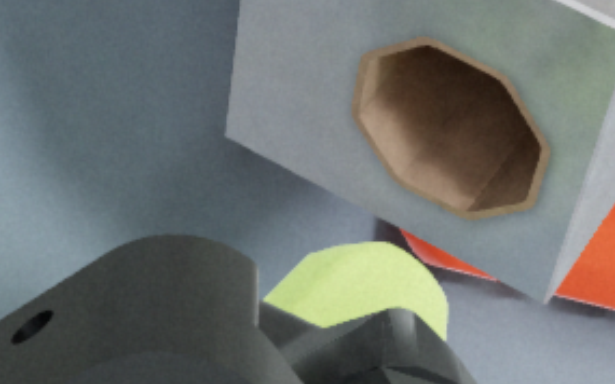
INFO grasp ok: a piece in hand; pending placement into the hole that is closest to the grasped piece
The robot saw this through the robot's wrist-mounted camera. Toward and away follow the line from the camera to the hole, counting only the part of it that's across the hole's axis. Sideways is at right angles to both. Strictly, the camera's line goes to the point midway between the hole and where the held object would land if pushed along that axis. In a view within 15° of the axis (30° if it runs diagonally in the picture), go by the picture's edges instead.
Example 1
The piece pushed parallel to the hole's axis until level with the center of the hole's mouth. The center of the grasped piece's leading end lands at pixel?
(465, 204)
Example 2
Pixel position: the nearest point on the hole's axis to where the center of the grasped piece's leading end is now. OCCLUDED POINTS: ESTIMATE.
(388, 206)
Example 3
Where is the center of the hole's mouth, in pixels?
(447, 131)
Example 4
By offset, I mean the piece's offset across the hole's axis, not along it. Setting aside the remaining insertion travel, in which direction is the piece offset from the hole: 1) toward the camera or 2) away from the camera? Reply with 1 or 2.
2
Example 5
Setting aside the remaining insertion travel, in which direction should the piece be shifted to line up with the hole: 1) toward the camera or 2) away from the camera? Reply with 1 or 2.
1
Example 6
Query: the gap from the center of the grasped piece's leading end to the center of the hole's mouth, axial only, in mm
13.1
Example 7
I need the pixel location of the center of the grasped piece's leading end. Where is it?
(408, 279)
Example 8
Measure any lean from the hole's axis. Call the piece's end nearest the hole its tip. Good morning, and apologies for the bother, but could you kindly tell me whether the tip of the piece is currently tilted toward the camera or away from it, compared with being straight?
Toward
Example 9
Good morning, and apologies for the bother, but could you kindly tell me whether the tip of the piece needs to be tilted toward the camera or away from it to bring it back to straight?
Away
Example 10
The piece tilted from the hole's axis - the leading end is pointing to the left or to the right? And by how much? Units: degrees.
5.8° right
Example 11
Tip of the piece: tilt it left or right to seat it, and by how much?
Left by 5.8°
